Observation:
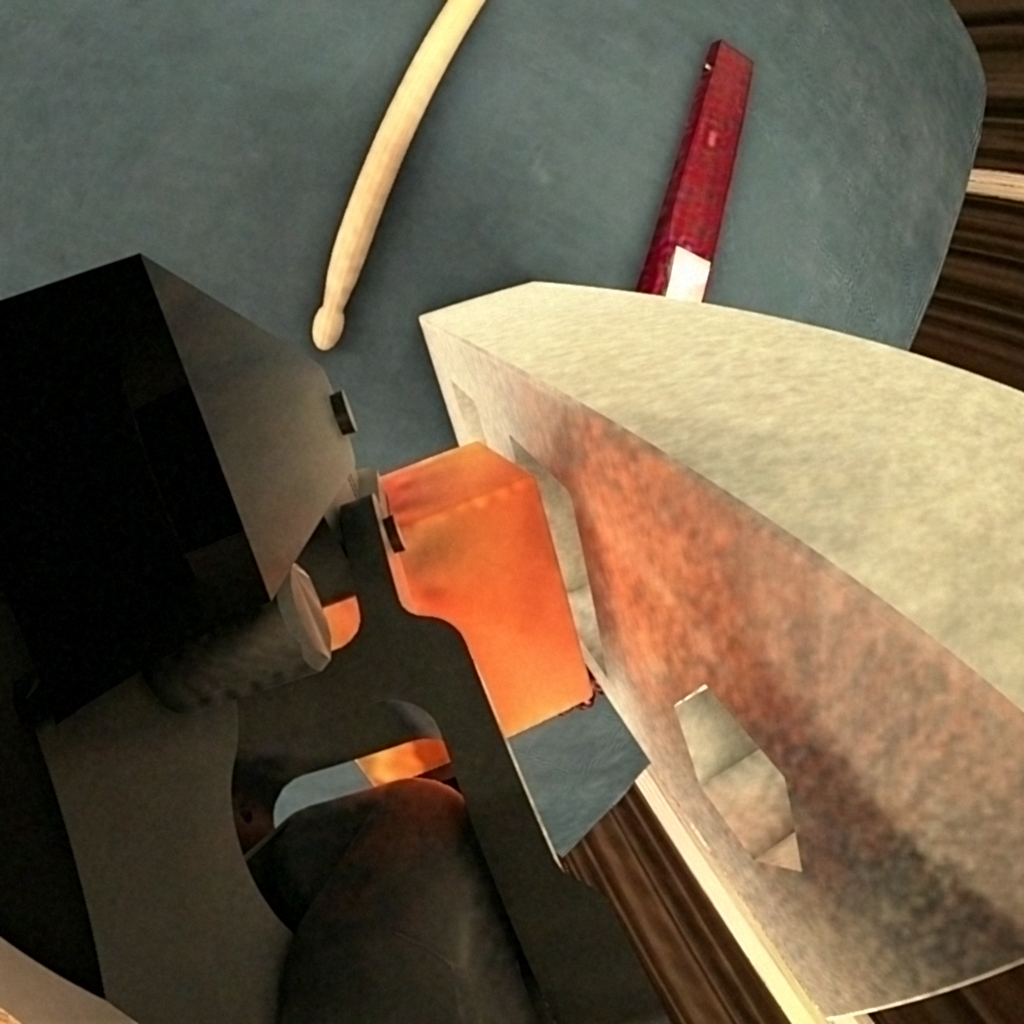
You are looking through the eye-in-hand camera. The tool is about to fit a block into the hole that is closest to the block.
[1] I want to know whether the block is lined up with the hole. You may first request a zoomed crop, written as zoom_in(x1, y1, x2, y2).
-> zoom_in(270, 280, 750, 760)
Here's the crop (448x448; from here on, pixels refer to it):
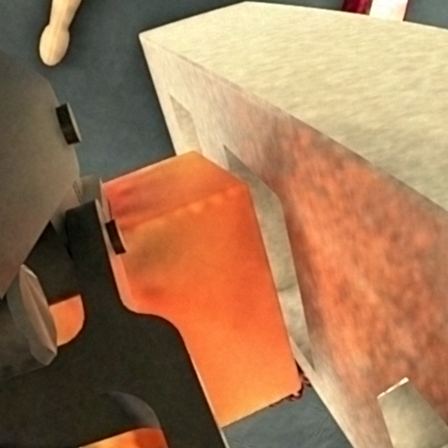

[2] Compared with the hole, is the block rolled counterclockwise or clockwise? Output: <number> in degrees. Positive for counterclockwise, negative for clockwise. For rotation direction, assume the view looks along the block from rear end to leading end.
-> 7

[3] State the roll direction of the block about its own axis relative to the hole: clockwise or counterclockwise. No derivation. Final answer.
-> counterclockwise

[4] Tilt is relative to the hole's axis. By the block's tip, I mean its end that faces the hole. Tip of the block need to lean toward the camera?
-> Yes

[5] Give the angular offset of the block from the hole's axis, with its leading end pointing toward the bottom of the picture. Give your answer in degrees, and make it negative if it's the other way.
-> -2

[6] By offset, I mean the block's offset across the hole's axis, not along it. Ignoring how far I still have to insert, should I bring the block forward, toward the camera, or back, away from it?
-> I should bring it back.

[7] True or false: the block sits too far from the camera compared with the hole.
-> False

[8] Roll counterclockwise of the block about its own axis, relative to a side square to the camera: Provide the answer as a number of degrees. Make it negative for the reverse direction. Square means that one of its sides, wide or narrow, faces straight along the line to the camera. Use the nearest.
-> -31

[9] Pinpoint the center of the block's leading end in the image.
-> (250, 267)

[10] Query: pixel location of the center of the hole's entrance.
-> (270, 260)

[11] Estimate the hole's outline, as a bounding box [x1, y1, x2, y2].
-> [222, 143, 315, 373]

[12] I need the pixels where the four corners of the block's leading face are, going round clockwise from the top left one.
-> (195, 147), (252, 179), (305, 388), (248, 321)

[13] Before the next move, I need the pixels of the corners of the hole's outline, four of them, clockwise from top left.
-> (222, 143), (279, 198), (315, 373), (264, 298)

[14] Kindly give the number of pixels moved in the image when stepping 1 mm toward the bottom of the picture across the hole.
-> 3.5

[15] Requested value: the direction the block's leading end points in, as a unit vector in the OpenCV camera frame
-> [0.90, -0.38, 0.24]

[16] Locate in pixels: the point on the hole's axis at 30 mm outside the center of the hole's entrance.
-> (172, 300)

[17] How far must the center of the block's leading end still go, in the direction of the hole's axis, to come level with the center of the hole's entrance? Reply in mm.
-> 9 mm

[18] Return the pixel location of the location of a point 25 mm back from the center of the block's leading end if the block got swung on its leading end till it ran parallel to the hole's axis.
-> (157, 305)

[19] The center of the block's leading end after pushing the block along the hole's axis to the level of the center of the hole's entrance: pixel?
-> (281, 254)
